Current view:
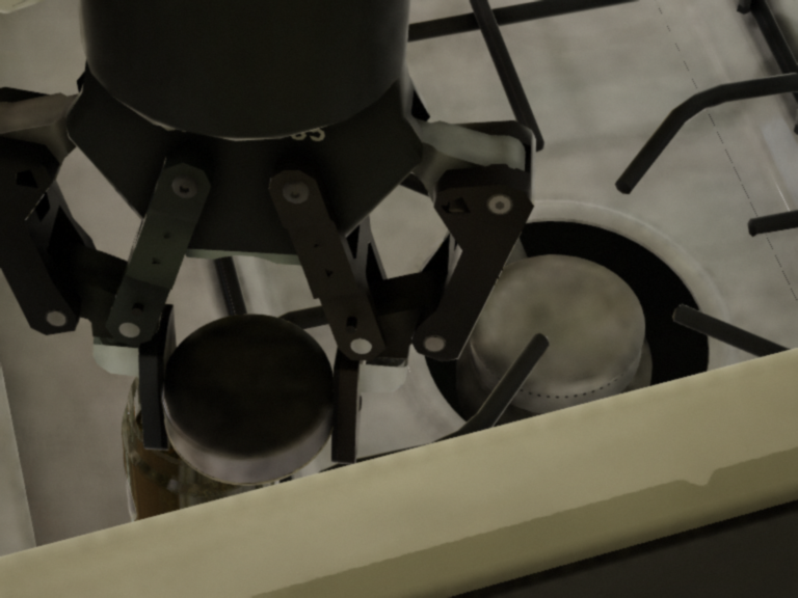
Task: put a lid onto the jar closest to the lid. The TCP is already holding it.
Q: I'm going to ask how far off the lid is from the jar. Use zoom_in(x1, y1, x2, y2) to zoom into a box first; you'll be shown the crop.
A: zoom_in(30, 118, 510, 598)
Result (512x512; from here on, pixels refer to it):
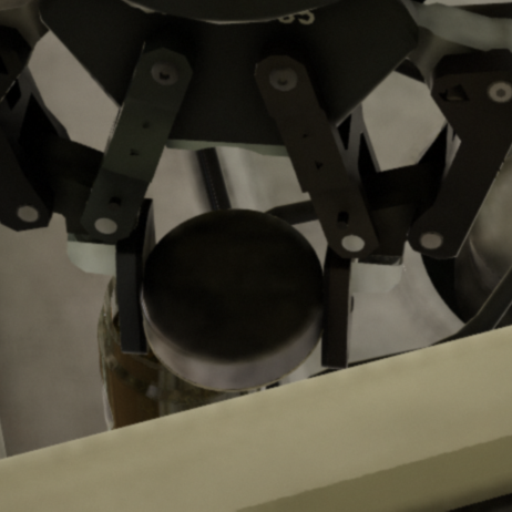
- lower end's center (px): [235, 312]
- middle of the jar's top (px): [181, 304]
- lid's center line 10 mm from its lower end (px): [232, 291]
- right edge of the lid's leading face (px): [327, 305]
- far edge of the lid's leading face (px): [232, 234]
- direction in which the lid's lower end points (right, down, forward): [0.01, 0.56, 0.83]
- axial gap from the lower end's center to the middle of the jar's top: 21.1 mm
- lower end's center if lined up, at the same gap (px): [179, 261]
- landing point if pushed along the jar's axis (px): [235, 354]
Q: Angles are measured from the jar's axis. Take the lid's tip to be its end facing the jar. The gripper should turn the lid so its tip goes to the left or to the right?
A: So the tip goes to the left.
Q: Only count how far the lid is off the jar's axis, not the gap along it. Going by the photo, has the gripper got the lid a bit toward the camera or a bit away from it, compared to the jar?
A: A bit toward the camera, 15.4 mm.
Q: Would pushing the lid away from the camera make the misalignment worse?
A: No
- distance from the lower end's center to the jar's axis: 20.5 mm
